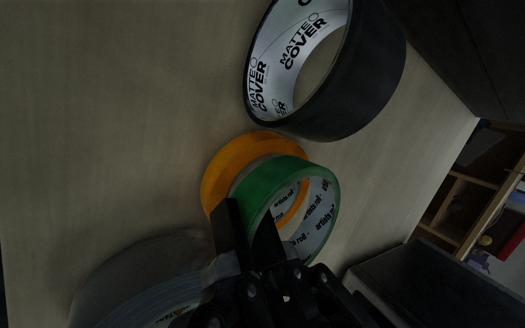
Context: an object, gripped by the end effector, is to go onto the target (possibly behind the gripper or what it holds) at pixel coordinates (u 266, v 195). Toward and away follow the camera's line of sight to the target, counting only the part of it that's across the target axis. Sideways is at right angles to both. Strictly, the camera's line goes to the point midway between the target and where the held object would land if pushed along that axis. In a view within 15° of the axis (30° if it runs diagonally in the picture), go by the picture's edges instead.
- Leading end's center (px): [275, 212]
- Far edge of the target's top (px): [291, 219]
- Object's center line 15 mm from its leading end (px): [288, 222]
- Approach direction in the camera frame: [-0.52, -0.39, 0.76]
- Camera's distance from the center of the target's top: 18.4 cm
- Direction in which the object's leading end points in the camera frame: [-0.58, -0.31, 0.75]
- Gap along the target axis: 28.6 mm
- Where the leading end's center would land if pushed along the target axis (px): [256, 193]
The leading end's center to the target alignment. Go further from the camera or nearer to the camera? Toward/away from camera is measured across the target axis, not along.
Further
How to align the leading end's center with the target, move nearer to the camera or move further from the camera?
Further
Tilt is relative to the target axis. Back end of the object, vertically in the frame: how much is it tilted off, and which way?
6.0°, up
